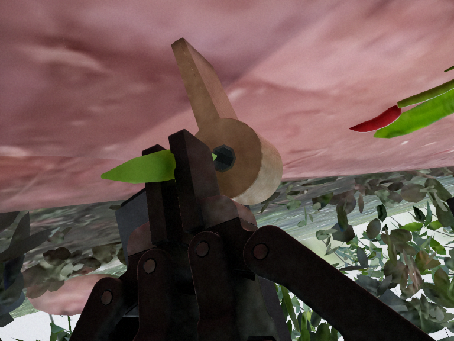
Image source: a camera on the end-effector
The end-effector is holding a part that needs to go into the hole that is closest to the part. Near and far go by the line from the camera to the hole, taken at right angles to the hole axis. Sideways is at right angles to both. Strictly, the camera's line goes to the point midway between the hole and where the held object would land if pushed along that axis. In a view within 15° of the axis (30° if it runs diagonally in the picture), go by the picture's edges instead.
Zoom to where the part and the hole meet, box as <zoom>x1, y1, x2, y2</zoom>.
<zoom>180, 120, 280, 220</zoom>
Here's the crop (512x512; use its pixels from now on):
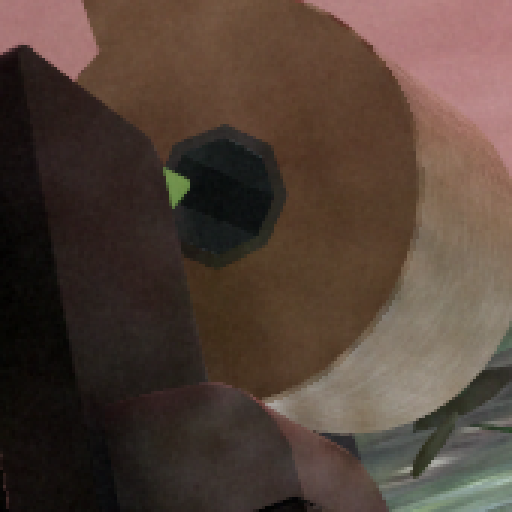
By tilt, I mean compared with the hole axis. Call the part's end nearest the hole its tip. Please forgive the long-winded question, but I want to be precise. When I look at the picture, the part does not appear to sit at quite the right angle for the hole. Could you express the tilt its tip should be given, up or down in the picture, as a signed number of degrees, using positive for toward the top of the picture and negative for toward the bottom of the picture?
-10°
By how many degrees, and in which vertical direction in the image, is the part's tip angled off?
10° up
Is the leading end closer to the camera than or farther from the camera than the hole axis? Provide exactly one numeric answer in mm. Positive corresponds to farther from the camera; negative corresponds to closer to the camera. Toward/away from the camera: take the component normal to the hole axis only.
1.8
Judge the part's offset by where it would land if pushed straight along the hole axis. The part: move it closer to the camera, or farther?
Closer
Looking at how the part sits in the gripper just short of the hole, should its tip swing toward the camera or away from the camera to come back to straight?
Its tip should swing 10° toward the camera.
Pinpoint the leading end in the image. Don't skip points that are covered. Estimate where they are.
[185, 184]
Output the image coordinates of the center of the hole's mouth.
[217, 196]
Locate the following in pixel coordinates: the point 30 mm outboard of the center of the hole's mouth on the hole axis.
[84, 138]
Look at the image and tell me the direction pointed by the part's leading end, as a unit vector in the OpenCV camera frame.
[0.29, -0.10, 0.95]
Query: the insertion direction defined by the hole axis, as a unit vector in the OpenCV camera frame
[0.38, 0.14, 0.92]
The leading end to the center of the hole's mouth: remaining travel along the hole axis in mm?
4.3 mm
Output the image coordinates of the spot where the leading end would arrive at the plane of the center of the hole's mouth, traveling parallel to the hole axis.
[202, 191]
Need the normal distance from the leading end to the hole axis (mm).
1.8 mm
